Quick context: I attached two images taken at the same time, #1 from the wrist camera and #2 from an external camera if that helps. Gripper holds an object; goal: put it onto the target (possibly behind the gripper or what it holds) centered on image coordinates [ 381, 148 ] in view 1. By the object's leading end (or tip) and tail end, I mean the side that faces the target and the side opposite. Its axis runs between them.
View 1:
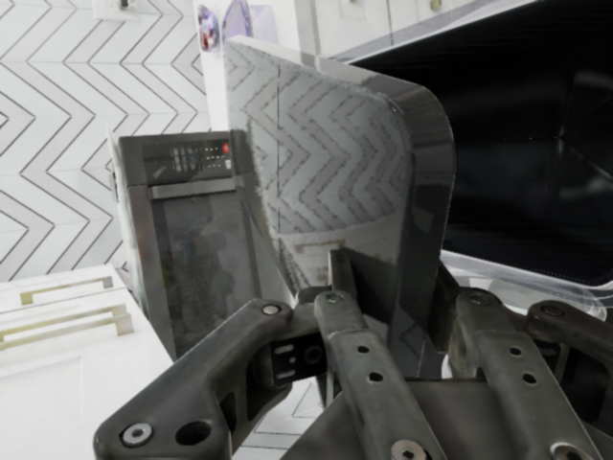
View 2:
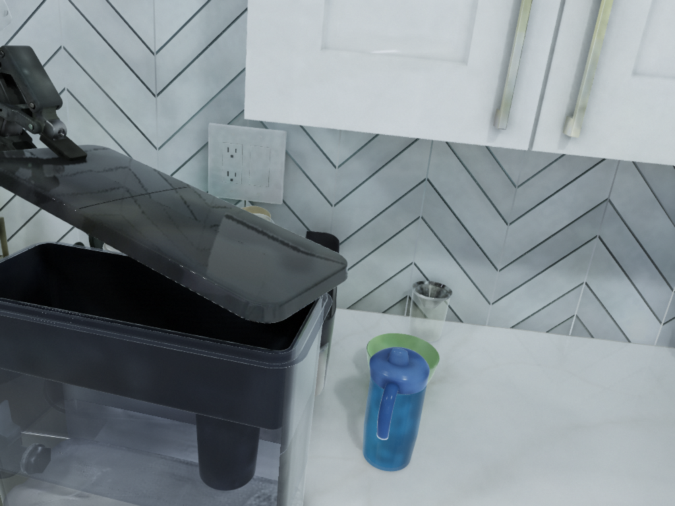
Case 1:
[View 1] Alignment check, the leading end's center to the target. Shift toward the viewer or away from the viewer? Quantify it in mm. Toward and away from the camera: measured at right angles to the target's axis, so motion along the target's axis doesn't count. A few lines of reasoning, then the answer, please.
View 1: leading end at x=289, y=165, target at x=381, y=148
View 2: leading end at x=162, y=221, target at x=147, y=289
Let g be the gap along the axis, d the offset away from view 1's camera, and s the offset downward in view 1
s ≈ 5.5 mm
In view 1 it looks 55.7 mm out along the axis: 0.79 g + 0.62 d - 0.01 s = 55.7
In view 2 it looks 54.6 mm out along the axis: 0.9 g - 0.2 d + 0.39 s = 54.6
Solving: g = 61.0 mm, d = 12.2 mm
Answer: 12.2 mm toward
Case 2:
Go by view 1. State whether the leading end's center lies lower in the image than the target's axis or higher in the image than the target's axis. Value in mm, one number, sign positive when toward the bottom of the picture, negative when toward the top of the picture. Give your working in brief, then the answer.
Leading end at x=289, y=165, target at x=381, y=148
Gap along the axis ≈ 60.9 mm
Pushed straight on, it lands at x=370, y=157
Its miss has a component of 8.5 px toward the bottom of the picture
Scale that way ≈ 1.54 px/mm
Offset = 8.5 / 1.54 = 5.5 mm
Answer: 5.5
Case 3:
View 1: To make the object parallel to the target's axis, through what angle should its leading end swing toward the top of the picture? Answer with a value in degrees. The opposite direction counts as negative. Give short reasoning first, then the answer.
Leading end at x=289, y=165
10 mm back along its center line: x=273, y=167
If it were straight, that would be at x=274, y=167
The difference has a component of 0.0 px toward the top of the picture
At about 1.68 px/mm, that's 0.0 / 1.68 = 0.0 mm
Its tail end leans asin(0.0 / 10) = 0° that way
Answer: 0
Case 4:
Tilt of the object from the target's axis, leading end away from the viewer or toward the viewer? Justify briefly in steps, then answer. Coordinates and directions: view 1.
Leading end at x=289, y=165
10 mm back along its center line: x=273, y=167
If it were straight, that would be at x=274, y=167
The difference has a component of 1.1 px away from the viewer
At about 0.68 px/mm, that's 1.1 / 0.68 = 1.6 mm
Its tail end leans asin(1.6 / 10) = 9° that way, so its leading end points toward the viewer
Answer: Toward
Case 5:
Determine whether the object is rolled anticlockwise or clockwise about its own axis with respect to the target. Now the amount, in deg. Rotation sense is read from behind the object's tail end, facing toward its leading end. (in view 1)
16° clockwise
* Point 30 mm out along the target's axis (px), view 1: x=342, y=151
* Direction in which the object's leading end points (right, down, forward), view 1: [0.94, -0.14, 0.30]
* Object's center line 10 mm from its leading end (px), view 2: x=164, y=210
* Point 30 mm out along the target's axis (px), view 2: x=146, y=256
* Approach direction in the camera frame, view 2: [-0.09, 0.93, 0.37]
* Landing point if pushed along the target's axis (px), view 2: x=164, y=288
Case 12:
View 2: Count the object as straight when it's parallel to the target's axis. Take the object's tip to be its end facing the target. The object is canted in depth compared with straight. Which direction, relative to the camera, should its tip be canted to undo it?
Toward the camera
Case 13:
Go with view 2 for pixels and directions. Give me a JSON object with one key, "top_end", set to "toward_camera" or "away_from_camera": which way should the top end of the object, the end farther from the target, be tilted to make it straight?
{"top_end": "away_from_camera"}
